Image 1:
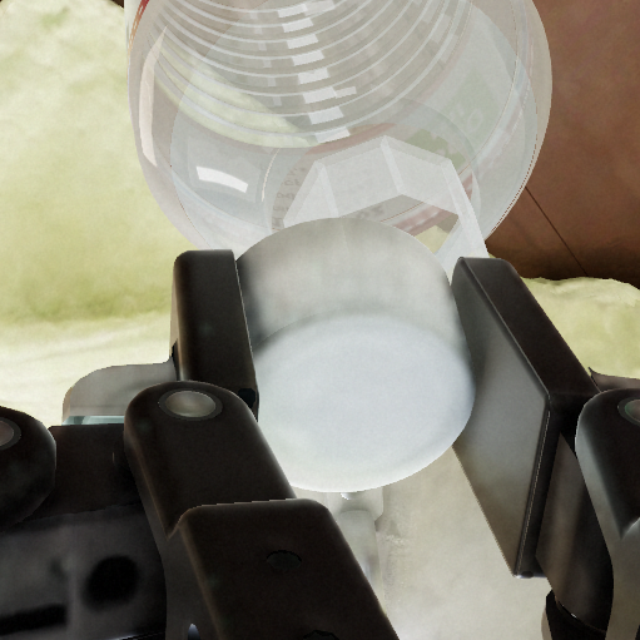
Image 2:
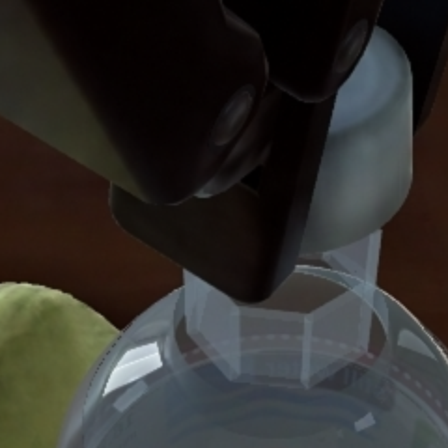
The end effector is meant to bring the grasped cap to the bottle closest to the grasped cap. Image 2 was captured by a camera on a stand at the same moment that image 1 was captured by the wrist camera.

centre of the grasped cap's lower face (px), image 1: (330, 314)
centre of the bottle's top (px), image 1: (395, 270)
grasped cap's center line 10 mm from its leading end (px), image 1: (341, 368)
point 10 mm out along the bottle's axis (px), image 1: (410, 315)
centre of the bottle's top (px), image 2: (285, 247)
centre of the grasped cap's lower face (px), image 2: (293, 173)
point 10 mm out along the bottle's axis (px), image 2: (287, 190)
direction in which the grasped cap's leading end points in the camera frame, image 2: [-0.06, 0.74, 0.66]
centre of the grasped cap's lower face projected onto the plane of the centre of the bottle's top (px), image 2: (292, 195)
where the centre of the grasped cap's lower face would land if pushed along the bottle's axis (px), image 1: (325, 297)
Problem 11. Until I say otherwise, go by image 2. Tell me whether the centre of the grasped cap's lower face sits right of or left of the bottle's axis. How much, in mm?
1 mm right
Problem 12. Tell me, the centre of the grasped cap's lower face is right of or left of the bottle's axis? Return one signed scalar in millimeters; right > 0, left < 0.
1
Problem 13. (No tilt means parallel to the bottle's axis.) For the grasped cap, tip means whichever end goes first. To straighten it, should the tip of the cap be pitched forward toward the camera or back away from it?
The tip should be pitched back away from the camera.
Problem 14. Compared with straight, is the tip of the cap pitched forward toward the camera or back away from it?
The tip is pitched forward toward the camera.
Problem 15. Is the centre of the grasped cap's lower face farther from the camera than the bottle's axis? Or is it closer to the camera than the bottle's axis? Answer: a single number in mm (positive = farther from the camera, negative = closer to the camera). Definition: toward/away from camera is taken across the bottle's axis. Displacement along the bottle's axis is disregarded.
9
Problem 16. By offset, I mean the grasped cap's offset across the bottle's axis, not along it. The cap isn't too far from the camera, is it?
Yes, it is.
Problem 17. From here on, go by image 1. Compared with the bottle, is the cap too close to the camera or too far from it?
Too far
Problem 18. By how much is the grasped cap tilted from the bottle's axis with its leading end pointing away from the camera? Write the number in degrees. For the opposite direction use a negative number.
-5
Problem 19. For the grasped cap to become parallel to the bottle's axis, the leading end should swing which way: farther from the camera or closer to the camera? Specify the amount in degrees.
5° farther
